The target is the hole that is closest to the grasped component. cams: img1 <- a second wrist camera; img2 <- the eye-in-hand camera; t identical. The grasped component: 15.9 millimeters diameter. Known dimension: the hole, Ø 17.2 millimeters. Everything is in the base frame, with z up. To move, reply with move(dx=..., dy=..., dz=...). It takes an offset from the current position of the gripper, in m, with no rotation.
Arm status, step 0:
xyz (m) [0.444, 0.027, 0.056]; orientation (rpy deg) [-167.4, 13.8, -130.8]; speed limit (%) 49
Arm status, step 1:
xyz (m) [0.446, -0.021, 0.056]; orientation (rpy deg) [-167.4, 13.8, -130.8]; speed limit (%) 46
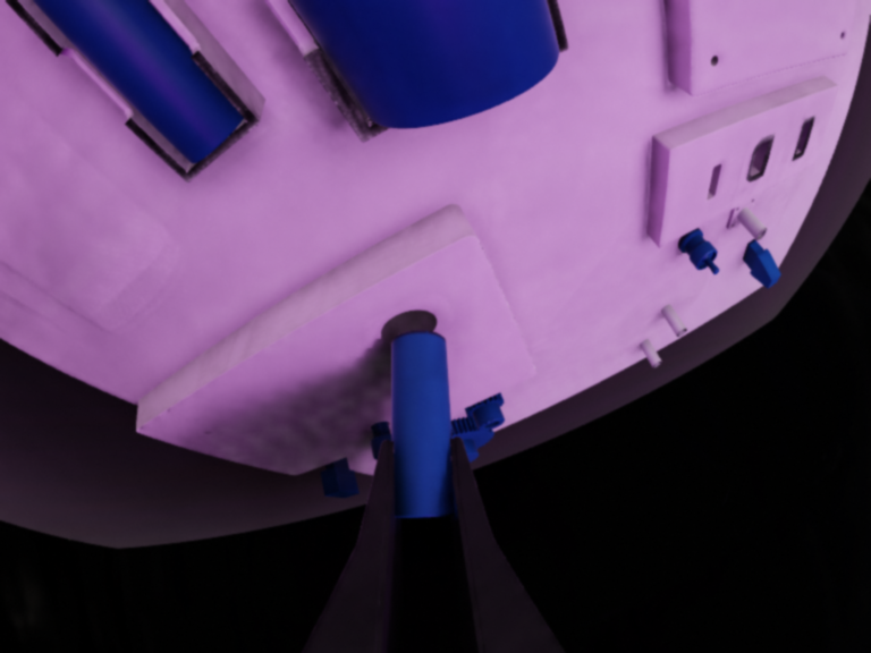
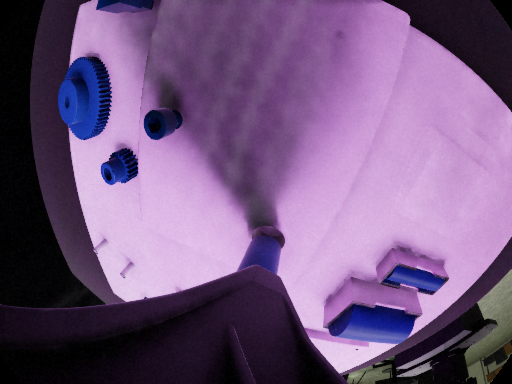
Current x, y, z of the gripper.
[0.446, -0.021, 0.056]

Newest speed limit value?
46%
